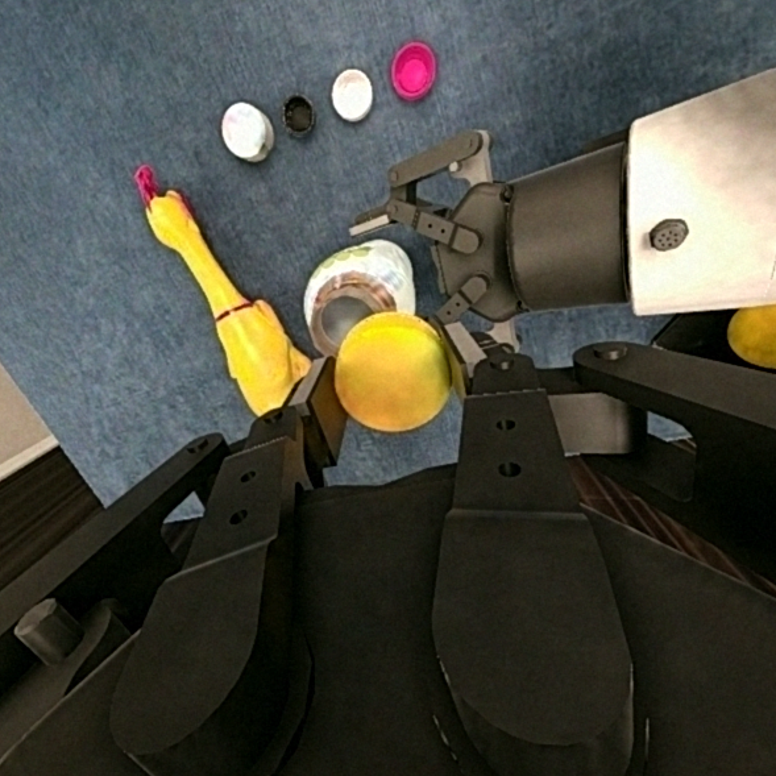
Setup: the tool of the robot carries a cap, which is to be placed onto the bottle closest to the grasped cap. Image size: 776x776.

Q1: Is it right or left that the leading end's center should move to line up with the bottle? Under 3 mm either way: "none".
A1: left
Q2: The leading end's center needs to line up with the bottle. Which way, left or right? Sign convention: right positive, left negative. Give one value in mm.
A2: -22
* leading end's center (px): (391, 363)
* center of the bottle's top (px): (345, 329)
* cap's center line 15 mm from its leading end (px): (392, 380)
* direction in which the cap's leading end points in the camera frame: [0.07, -0.40, 0.91]
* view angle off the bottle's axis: 19.1 degrees
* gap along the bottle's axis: 26 mm
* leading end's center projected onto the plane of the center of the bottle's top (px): (394, 341)
